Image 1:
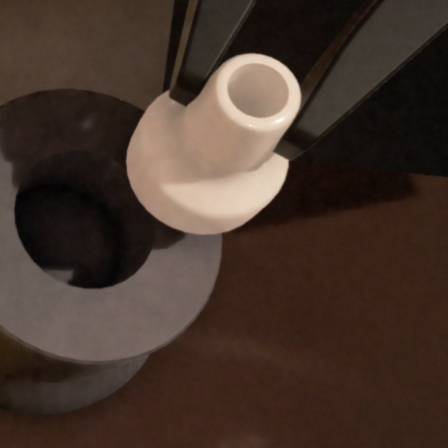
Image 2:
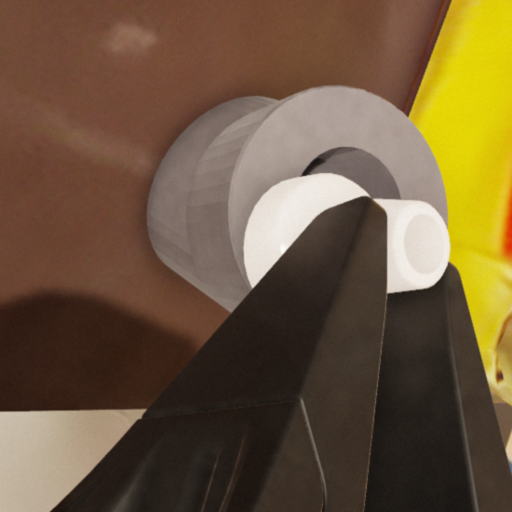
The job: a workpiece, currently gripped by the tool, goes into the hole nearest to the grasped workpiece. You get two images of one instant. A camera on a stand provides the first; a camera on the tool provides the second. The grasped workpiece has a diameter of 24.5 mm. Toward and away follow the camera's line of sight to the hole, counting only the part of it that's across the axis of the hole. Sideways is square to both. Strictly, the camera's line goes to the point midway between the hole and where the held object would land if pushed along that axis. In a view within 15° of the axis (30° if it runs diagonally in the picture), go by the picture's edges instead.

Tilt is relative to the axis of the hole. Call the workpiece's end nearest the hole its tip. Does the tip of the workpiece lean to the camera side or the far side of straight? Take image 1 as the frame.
It leans to the far side, by 8°.
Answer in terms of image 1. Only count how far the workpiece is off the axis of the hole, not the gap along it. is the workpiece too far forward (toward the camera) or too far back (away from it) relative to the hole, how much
too far back, 16.8 mm
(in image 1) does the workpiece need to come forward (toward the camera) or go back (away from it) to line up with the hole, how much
forward, 16.8 mm
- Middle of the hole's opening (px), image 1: (85, 217)
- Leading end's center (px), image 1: (197, 167)
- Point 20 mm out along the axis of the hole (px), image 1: (127, 175)
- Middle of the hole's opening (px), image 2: (350, 210)
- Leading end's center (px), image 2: (301, 248)
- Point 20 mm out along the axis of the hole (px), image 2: (411, 205)
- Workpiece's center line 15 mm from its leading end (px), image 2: (360, 246)
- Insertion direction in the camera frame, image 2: [-0.50, 0.16, 0.85]
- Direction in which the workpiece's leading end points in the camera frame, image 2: [-0.64, 0.17, 0.75]
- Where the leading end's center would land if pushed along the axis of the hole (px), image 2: (275, 248)
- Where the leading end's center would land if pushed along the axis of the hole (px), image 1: (172, 189)
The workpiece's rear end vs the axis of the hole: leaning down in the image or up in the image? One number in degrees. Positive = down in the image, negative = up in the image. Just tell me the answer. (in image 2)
-1
